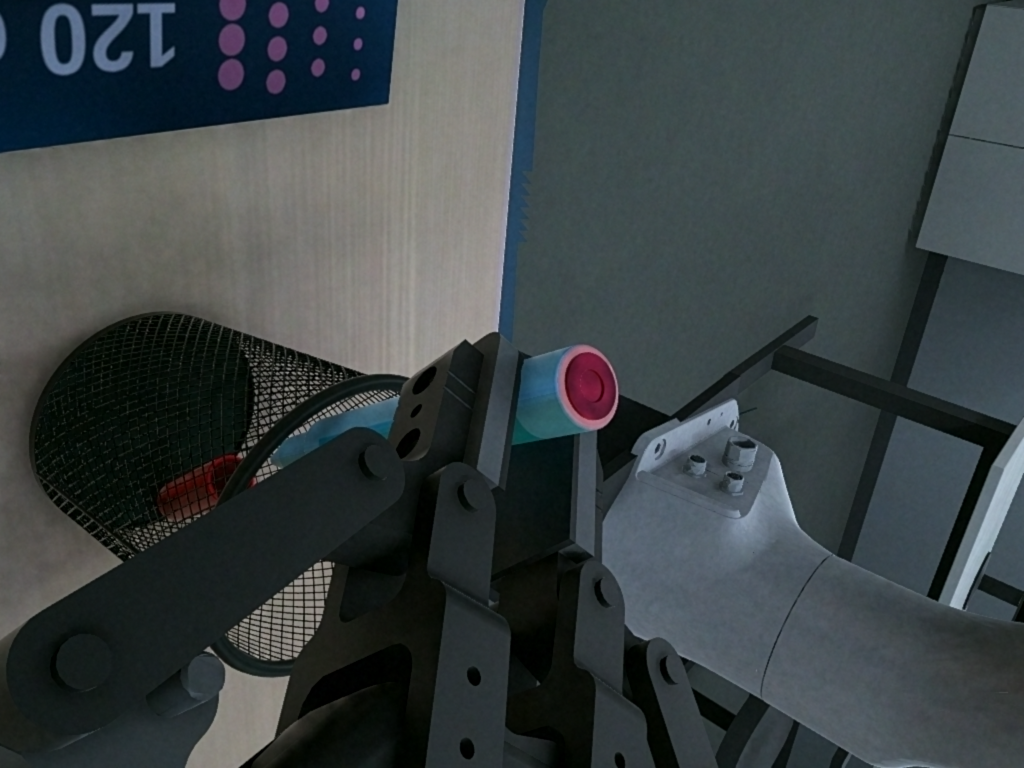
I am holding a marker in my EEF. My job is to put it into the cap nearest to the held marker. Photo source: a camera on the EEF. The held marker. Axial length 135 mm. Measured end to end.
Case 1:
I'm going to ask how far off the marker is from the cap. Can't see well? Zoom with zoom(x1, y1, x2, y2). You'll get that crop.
zoom(190, 350, 370, 530)
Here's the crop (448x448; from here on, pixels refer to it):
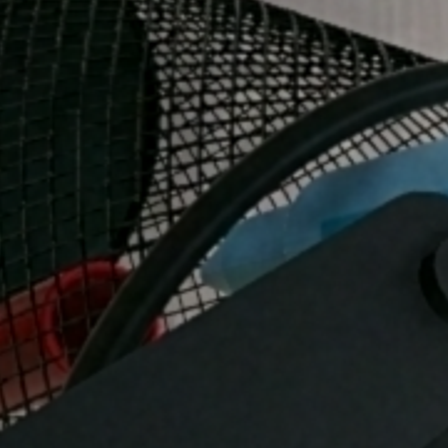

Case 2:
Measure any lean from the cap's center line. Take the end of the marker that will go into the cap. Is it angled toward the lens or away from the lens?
Away from the lens

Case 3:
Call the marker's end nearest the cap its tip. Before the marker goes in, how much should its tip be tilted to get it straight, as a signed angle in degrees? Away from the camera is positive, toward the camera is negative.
-5.6°

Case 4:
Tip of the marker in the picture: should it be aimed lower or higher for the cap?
lower

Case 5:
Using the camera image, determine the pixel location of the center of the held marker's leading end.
(210, 274)

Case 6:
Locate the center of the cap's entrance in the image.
(104, 322)

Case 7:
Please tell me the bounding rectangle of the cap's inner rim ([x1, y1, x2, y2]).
[52, 270, 153, 375]

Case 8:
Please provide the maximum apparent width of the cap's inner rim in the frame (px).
108

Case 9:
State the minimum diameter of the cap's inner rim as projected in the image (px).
100

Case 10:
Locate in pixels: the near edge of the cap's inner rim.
(56, 341)

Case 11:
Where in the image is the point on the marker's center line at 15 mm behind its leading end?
(266, 261)

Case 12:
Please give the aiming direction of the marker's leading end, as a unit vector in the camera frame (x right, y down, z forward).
[-0.64, 0.17, 0.75]

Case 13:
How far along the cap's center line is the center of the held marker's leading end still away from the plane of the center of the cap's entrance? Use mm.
28 mm

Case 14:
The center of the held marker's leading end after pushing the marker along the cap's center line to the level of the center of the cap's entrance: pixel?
(103, 316)
